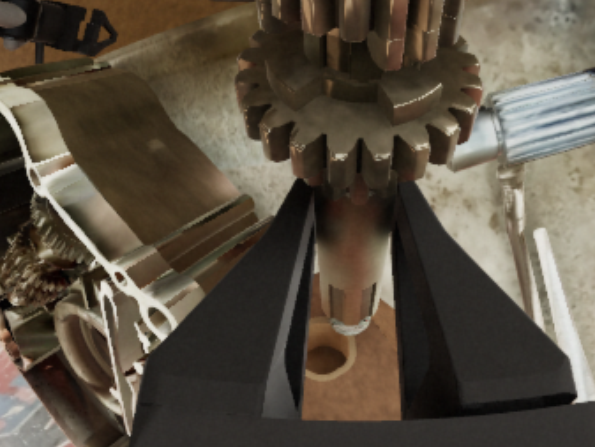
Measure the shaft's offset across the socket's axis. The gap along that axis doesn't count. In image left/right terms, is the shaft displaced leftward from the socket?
No
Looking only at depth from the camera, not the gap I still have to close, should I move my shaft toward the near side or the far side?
Toward the near side.
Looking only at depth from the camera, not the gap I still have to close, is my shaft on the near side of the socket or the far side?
It's on the far side.
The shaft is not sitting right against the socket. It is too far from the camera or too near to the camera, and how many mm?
Too far from the camera, by 10 mm.
